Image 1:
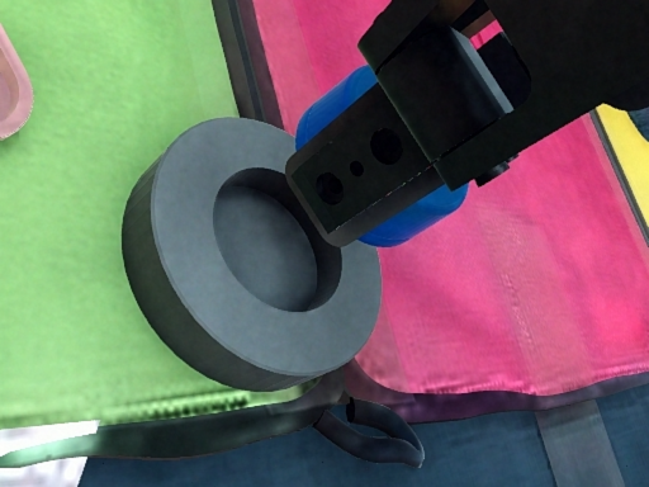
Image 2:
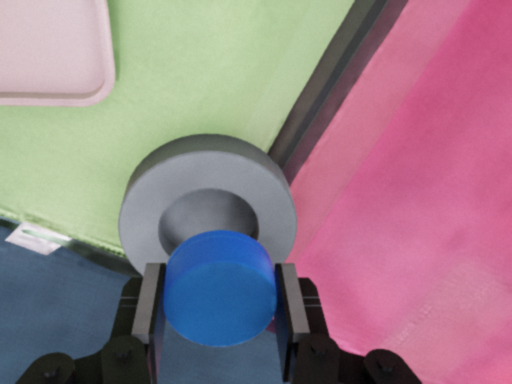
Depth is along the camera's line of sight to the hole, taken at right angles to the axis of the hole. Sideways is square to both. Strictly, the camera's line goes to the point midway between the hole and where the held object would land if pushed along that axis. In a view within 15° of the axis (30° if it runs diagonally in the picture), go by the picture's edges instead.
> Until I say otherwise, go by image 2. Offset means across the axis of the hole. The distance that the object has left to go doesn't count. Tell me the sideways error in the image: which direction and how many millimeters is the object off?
Right, 4.0 mm

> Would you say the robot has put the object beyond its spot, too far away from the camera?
No

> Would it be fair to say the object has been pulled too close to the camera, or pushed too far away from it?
pulled

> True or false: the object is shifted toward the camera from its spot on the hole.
True
